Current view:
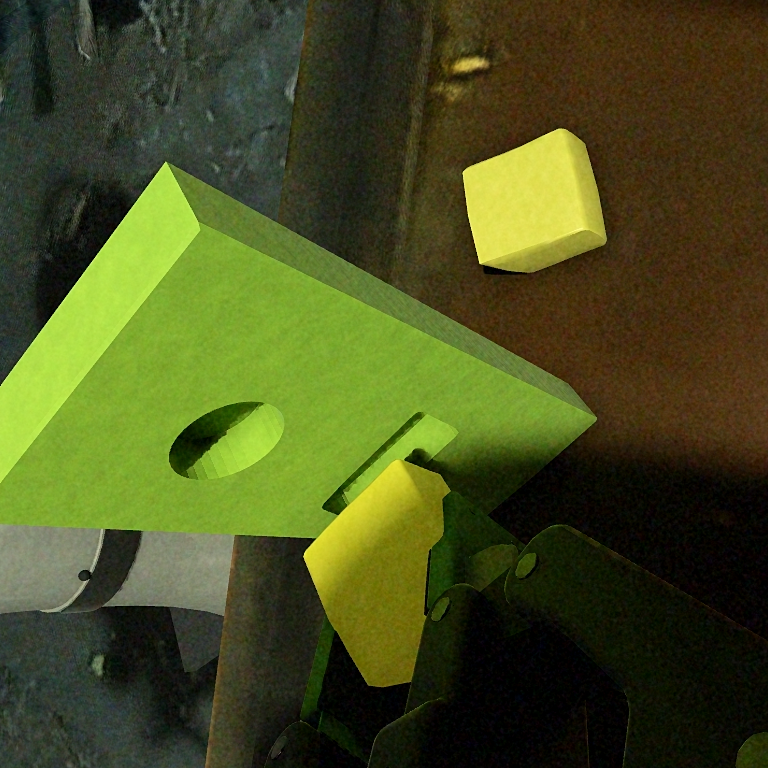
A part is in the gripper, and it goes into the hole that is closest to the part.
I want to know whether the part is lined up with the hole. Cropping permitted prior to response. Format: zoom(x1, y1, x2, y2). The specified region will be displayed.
zoom(170, 280, 590, 700)
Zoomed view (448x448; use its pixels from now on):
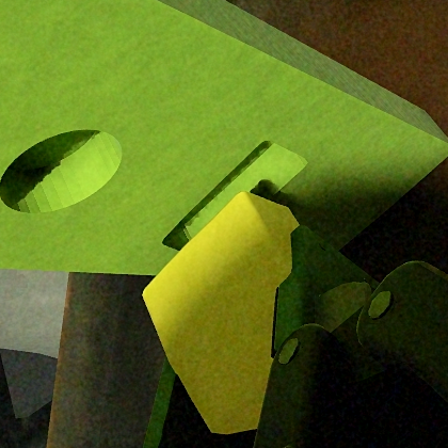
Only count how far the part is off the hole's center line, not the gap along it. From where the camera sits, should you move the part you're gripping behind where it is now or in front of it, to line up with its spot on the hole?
Behind
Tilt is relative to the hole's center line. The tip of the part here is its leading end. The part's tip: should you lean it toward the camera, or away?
toward
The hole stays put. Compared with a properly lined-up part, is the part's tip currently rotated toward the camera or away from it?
The tip is rotated 3.5° away from the camera.
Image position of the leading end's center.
(210, 251)
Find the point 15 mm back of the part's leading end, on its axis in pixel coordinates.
(242, 307)
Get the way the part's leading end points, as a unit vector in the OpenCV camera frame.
[-0.45, -0.68, 0.58]
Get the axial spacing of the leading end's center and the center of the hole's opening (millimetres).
8.5
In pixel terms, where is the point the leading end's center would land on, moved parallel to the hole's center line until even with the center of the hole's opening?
(194, 220)
